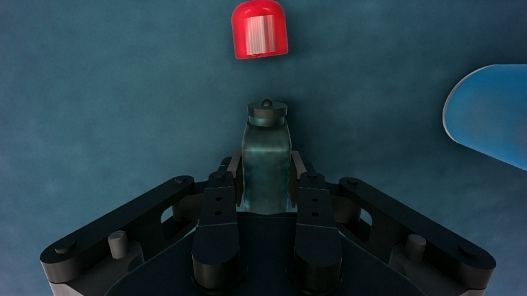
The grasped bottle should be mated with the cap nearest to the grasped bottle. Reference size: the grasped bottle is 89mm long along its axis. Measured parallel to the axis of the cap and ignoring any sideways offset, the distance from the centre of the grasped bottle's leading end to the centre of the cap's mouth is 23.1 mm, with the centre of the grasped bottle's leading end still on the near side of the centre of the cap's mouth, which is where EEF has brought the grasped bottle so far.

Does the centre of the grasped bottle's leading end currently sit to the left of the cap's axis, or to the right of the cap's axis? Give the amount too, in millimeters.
Right, 0.5 mm
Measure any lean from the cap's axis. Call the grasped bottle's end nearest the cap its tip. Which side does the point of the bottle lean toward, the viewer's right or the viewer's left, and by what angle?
The viewer's right, 7°
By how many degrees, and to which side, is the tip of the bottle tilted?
7° to the right
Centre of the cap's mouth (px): [262, 56]
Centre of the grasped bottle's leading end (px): [267, 98]
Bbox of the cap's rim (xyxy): [239, 53, 284, 59]
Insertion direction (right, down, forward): [-0.11, -0.92, -0.39]
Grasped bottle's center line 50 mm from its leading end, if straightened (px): [274, 173]
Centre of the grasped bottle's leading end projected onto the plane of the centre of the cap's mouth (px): [262, 56]
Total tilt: 7 degrees
